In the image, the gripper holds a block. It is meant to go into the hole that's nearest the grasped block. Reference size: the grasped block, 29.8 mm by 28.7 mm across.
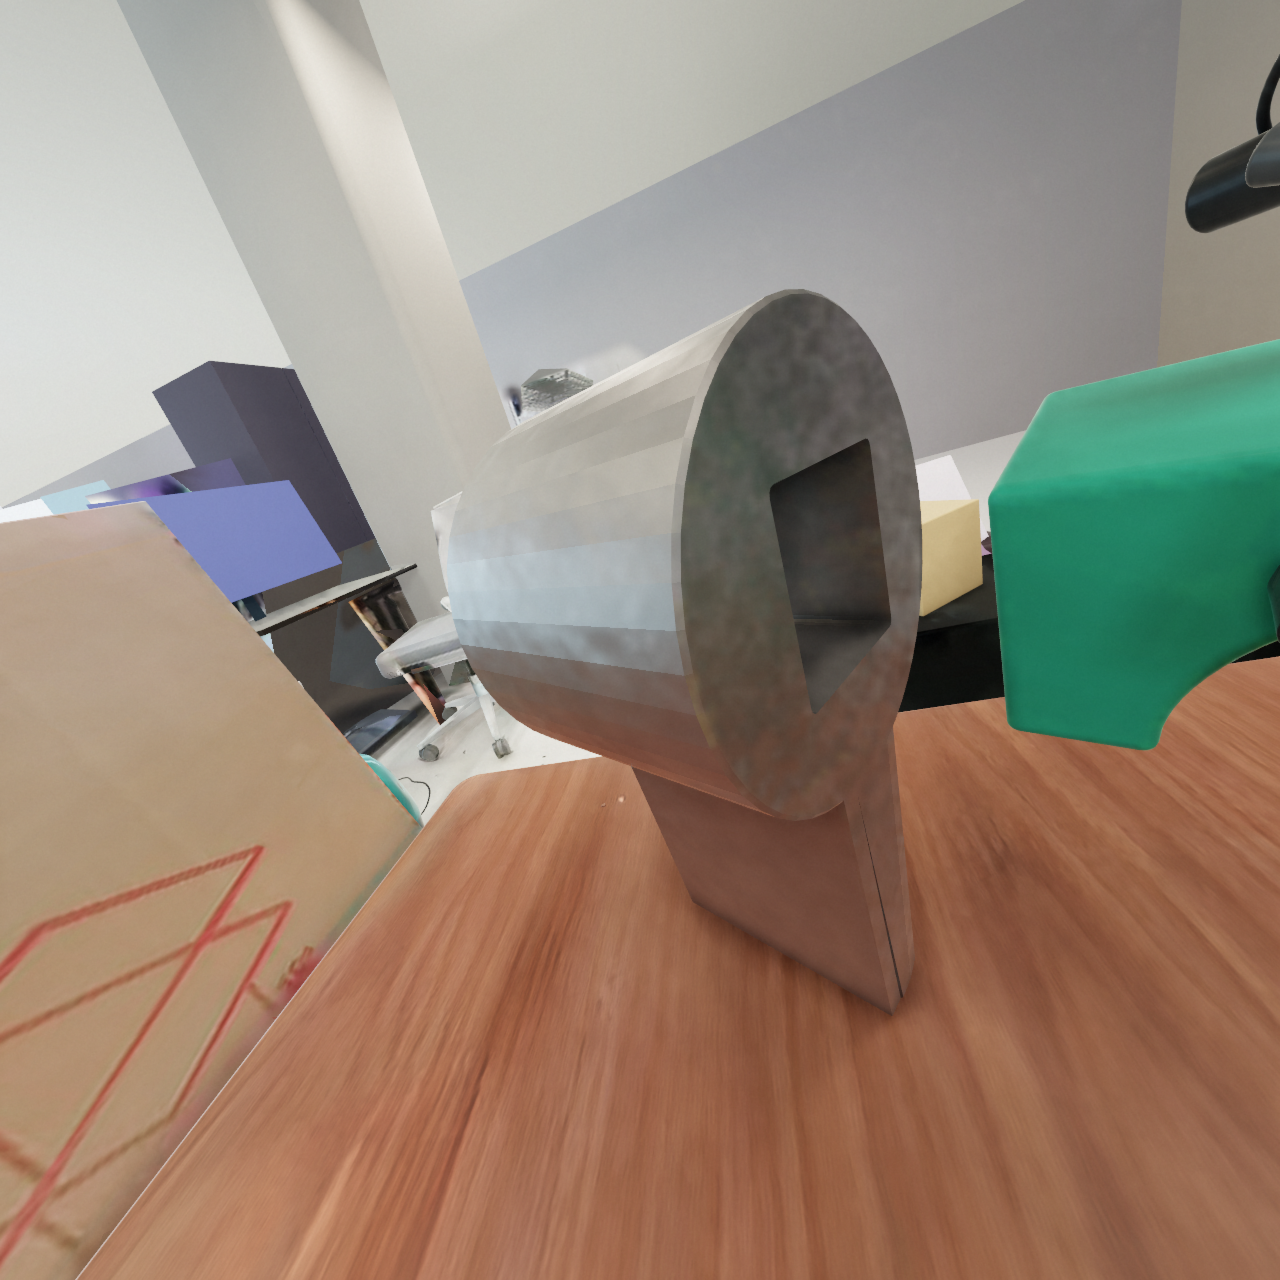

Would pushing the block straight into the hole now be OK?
No. Turn the block 10° clockwise, as seen from its tail end. Then guide it straight in.

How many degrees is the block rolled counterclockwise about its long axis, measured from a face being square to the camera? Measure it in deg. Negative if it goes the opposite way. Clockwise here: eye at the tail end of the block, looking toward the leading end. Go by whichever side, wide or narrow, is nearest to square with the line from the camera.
29

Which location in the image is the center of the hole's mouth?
(842, 569)

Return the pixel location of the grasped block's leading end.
(1024, 559)

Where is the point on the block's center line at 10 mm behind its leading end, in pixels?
(1145, 554)

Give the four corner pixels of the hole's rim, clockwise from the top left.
(767, 487), (868, 436), (892, 623), (813, 718)

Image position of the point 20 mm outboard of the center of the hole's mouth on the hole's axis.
(1005, 561)

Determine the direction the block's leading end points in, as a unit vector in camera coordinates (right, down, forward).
[-0.68, -0.07, 0.73]

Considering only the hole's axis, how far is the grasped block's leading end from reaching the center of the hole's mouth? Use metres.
0.0219 m

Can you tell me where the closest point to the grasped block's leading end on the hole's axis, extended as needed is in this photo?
(1024, 560)

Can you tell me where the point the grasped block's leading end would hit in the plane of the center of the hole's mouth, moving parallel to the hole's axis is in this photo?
(842, 568)

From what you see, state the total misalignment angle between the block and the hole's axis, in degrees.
1°
